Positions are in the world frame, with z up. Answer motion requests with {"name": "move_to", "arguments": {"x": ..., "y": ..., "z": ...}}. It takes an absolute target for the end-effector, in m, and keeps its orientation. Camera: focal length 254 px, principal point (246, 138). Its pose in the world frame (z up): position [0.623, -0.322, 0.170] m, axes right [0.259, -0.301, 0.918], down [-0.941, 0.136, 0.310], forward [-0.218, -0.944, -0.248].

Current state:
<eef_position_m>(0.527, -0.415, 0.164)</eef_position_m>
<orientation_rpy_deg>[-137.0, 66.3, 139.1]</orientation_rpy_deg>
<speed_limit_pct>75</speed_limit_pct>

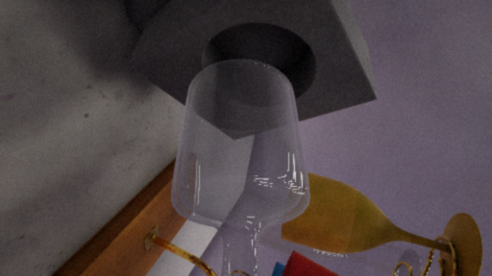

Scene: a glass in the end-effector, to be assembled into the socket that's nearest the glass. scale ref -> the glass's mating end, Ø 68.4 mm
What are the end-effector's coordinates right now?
(0.527, -0.415, 0.164)
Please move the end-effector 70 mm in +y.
{"name": "move_to", "arguments": {"x": 0.527, "y": -0.345, "z": 0.164}}
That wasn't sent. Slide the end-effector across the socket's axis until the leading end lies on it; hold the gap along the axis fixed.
{"name": "move_to", "arguments": {"x": 0.535, "y": -0.410, "z": 0.173}}
